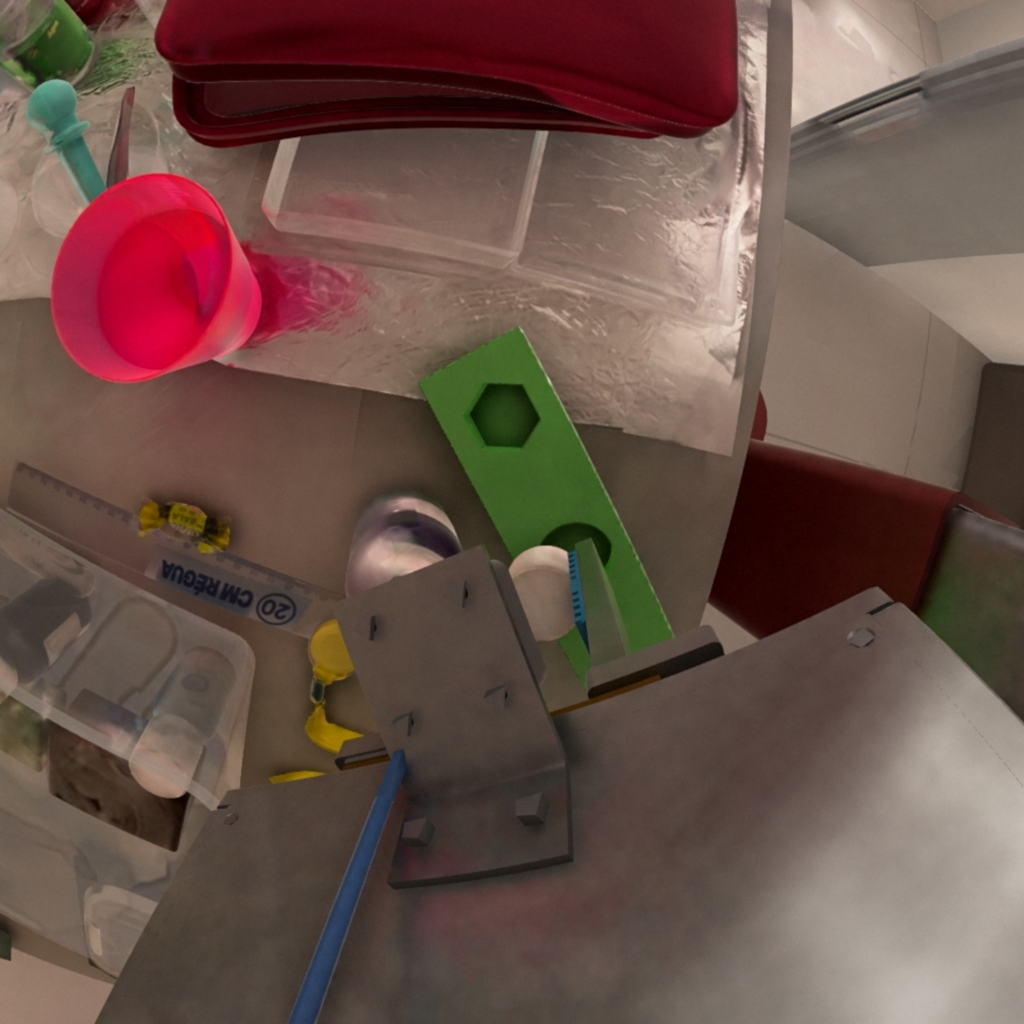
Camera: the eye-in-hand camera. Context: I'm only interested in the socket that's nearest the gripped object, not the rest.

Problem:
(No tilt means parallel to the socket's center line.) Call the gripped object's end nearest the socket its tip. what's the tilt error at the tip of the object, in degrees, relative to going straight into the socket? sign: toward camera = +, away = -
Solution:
-1.6°

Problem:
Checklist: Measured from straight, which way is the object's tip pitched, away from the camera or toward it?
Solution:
The tip is pitched 1.6° away from the camera.

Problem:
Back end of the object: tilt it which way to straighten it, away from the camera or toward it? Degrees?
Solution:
Away from the camera, 1.6°

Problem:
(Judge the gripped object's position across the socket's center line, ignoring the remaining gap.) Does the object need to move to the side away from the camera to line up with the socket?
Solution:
No

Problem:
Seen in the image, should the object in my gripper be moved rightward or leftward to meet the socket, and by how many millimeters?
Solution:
Rightward, 11 mm

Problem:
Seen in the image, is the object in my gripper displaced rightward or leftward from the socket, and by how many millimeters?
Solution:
Leftward, 11 mm

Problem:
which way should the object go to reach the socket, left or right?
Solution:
right
